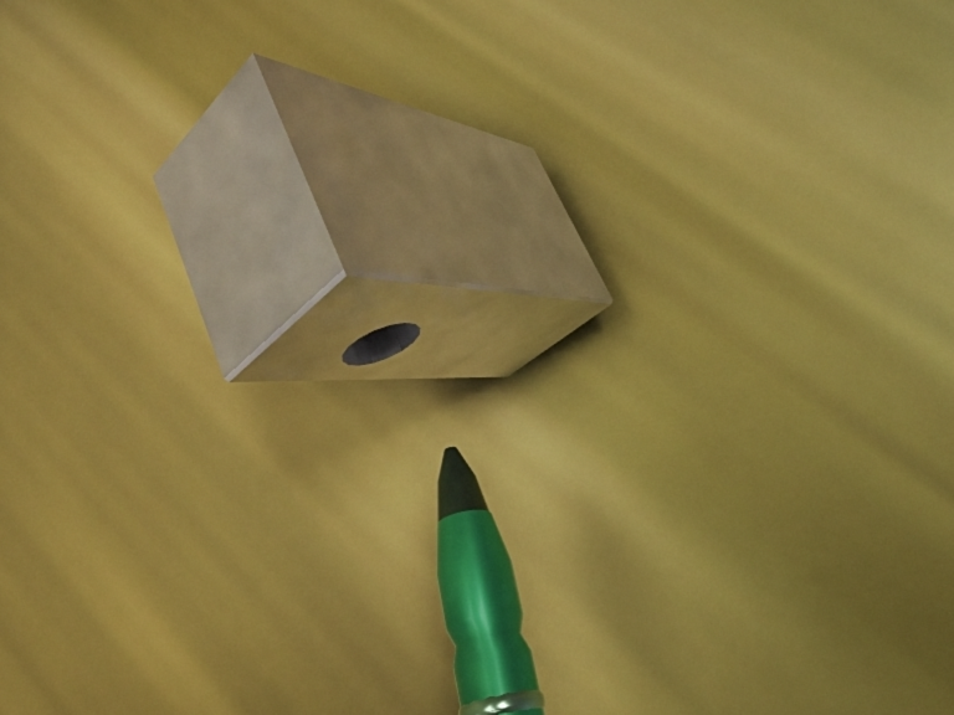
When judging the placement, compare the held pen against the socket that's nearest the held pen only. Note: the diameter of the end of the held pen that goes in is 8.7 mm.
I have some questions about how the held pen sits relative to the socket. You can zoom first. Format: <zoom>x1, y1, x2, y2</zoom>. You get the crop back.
<zoom>200, 220, 670, 690</zoom>
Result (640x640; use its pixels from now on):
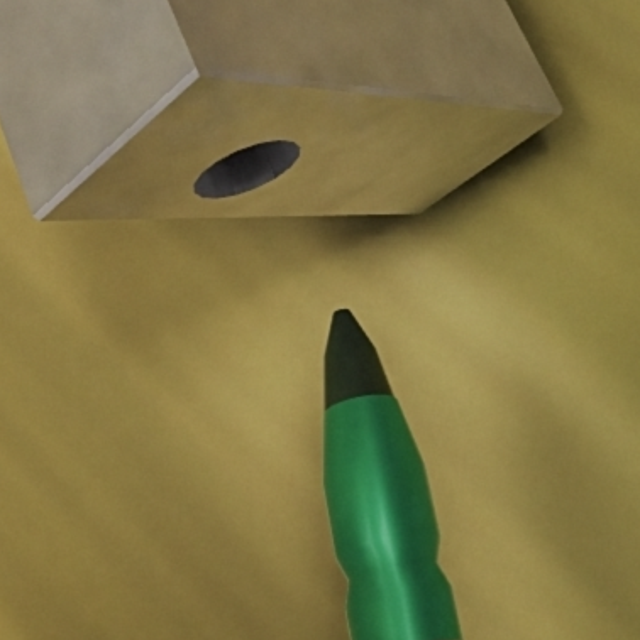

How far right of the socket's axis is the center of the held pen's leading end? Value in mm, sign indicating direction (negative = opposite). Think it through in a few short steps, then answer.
Leading end at (341, 312), socket at (247, 170)
Gap along the axis ≈ 15.3 mm
Pushed straight in, it lands at (277, 165)
Its miss has a component of 29.7 px right
Scale that way ≈ 10.86 px/mm
Offset = 29.7 / 10.86 = 2.7 mm
=> 2.7

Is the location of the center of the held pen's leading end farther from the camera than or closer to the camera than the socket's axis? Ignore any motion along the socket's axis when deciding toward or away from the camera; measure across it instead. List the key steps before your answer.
Leading end at (341, 312), socket at (247, 170)
Gap along the axis ≈ 15.3 mm
Pushed straight in, it lands at (277, 165)
Its miss has a component of 7.3 px farther from the camera
Scale that way ≈ 3.91 px/mm
Offset = 7.3 / 3.91 = 1.9 mm
=> farther

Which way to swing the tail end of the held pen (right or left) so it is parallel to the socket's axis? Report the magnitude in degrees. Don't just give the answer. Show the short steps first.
Leading end at (341, 312)
20 mm back along its center line: (385, 535)
If it were straight, that would be at (433, 524)
The difference has a component of 47.8 px left
At about 12.09 px/mm, that's 47.8 / 12.09 = 4.0 mm
Its tail end leans asin(4.0 / 20) = 12° that way, so its leading end points right
=> 12° right

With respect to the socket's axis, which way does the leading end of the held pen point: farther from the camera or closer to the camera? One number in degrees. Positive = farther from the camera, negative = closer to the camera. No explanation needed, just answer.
8

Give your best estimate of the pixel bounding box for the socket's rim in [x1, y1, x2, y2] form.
[193, 140, 300, 198]

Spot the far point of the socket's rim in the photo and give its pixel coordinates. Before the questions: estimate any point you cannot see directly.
(256, 188)

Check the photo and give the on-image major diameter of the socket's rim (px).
116

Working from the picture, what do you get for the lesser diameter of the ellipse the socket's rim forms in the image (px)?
42

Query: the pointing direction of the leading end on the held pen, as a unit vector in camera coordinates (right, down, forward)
[-0.20, -0.87, 0.45]

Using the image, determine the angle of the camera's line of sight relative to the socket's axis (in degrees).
69
